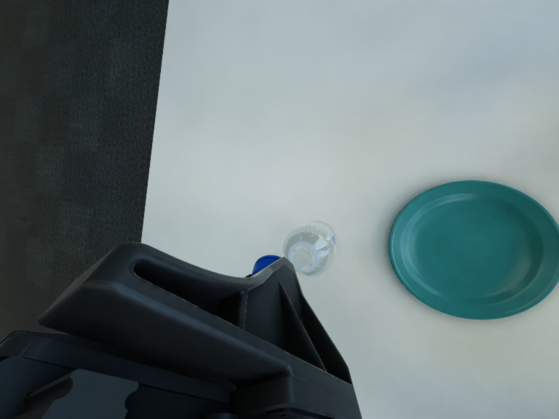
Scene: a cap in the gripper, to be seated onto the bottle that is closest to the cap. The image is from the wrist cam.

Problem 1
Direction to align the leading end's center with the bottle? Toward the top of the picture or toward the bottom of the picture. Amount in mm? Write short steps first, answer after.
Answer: Leading end at (272, 270), bottle at (300, 260)
Gap along the axis ≈ 42.3 mm
Pushed straight on, it lands at (287, 256)
Its miss has a component of 2.7 px toward the top of the picture
Scale that way ≈ 1.01 px/mm
Offset = 2.7 / 1.01 = 2.7 mm
So: Down, 2.7 mm

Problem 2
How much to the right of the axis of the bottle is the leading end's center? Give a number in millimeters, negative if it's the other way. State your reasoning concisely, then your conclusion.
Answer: Leading end at (272, 270), bottle at (300, 260)
Gap along the axis ≈ 42.3 mm
Pushed straight on, it lands at (287, 256)
Its miss has a component of 12.6 px to the left
Scale that way ≈ 0.99 px/mm
Offset = 12.6 / 0.99 = 12.7 mm
So: -12.7

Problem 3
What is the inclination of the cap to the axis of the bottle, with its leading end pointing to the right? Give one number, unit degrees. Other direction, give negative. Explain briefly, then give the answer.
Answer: Leading end at (272, 270)
10 mm back along its center line: (270, 279)
If it were straight, that would be at (268, 274)
The difference has a component of 2.3 px to the right
At about 1.27 px/mm, that's 2.3 / 1.27 = 1.8 mm
Its tail end leans asin(1.8 / 10) = 10° that way, so its leading end points to the left
So: -10

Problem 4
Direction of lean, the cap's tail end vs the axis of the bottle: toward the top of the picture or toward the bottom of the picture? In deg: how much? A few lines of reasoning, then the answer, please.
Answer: Leading end at (272, 270)
10 mm back along its center line: (270, 279)
If it were straight, that would be at (268, 274)
The difference has a component of 5.5 px toward the bottom of the picture
At about 1.34 px/mm, that's 5.5 / 1.34 = 4.1 mm
Its tail end leans asin(4.1 / 10) = 24° that way, so its leading end points toward the top of the picture
So: Down, 24 degrees

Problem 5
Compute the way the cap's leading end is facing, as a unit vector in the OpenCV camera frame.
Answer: [0.11, -0.43, 0.90]
